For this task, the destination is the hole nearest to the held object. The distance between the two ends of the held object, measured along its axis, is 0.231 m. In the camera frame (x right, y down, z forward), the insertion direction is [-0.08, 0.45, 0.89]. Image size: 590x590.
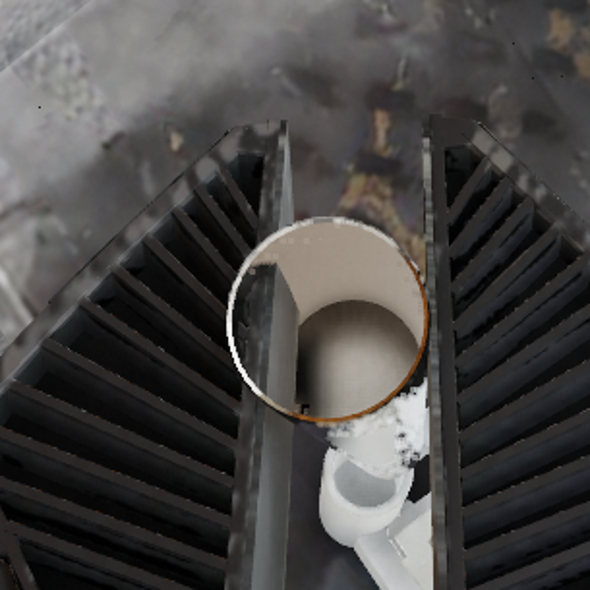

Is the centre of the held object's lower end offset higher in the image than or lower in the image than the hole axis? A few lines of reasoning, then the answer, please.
Bottom at (388, 442), hole at (368, 470)
Gap along the axis ≈ 3.1 mm
Pushed straight in, it lands at (387, 445)
Its miss has a component of 25.1 px up in the image
Scale that way ≈ 4.55 px/mm
Offset = 25.1 / 4.55 = 5.5 mm
Final answer: higher

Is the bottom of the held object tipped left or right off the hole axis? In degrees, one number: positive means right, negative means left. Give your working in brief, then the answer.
Bottom at (388, 442)
50 mm back along its center line: (383, 432)
If it were straight, that would be at (403, 393)
The difference has a component of 19.8 px left
At about 5.16 px/mm, that's 19.8 / 5.16 = 3.8 mm
Its rear end leans asin(3.8 / 50) = 4° that way, so its bottom points right
Final answer: 4

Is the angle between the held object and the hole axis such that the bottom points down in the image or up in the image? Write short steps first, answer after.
Bottom at (388, 442)
50 mm back along its center line: (383, 432)
If it were straight, that would be at (403, 393)
The difference has a component of 38.6 px down in the image
At about 5.23 px/mm, that's 38.6 / 5.23 = 7.4 mm
Its rear end leans asin(7.4 / 50) = 9° that way, so its bottom points up in the image
Final answer: up

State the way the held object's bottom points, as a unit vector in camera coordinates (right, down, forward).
[0.00, 0.31, 0.95]

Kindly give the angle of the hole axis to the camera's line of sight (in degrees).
10°
